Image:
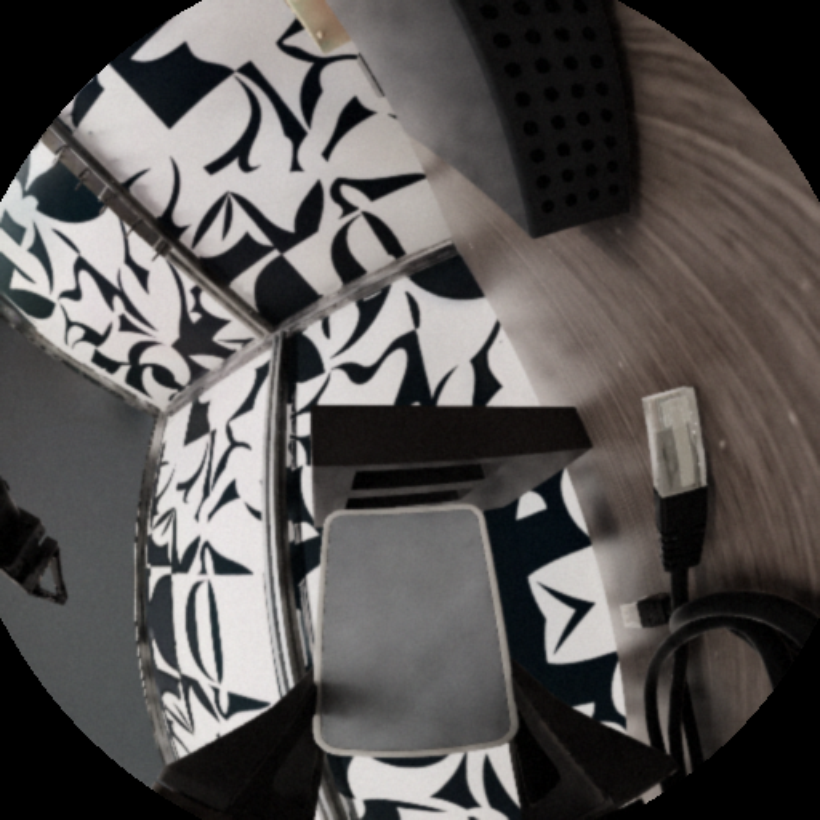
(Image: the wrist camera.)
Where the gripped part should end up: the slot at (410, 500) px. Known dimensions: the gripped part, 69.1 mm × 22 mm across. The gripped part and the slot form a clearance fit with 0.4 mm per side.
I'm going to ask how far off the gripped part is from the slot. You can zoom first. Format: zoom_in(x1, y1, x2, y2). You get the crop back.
zoom_in(140, 360, 560, 780)
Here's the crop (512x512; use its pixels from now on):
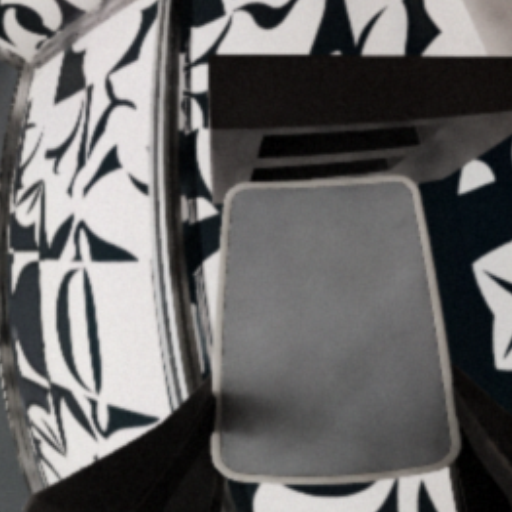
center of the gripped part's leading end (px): [322, 192]
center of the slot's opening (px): [329, 170]
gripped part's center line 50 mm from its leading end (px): [328, 323]
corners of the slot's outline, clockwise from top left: [253, 168], [409, 154], [389, 170], [249, 183]
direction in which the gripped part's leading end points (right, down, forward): [-0.05, -0.68, 0.73]
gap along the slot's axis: 14 mm
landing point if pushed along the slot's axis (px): [315, 157]

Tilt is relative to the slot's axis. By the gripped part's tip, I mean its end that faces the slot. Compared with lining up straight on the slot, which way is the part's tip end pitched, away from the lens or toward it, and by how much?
Away from the lens, 15°

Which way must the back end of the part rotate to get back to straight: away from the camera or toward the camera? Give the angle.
Away from the camera, 15°

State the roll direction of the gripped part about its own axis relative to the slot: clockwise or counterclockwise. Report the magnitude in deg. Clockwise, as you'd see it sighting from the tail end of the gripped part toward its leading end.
counterclockwise, 15°

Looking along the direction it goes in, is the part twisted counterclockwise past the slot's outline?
Yes.

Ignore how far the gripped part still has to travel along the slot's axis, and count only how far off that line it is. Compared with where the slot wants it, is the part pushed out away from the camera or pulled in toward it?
Pulled in

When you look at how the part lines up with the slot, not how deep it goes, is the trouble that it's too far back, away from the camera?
No

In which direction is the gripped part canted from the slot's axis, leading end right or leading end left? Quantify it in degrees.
right, 6°

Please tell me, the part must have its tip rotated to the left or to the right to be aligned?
To the left.

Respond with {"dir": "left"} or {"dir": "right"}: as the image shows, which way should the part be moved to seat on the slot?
{"dir": "right"}

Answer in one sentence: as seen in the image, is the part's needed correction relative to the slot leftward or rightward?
Its needed correction is rightward.
